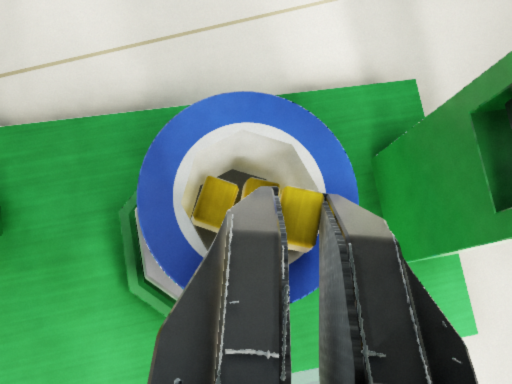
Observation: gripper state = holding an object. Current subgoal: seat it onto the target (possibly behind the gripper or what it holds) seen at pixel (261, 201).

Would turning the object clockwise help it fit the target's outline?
No.
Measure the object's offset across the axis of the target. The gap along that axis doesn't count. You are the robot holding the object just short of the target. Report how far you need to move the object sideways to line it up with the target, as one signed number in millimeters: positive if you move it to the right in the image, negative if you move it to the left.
-4.4 mm
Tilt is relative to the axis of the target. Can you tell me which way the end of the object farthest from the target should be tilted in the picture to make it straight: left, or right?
Right
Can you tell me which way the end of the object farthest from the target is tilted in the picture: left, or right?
Left
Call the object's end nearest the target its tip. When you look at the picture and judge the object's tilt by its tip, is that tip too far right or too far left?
The tip is too far right.
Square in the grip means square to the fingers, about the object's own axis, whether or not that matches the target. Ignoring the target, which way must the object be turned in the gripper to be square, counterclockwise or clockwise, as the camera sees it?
It must be turned counterclockwise in the gripper.
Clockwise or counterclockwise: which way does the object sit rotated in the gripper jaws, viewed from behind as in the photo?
Clockwise
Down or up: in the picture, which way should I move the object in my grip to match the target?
up
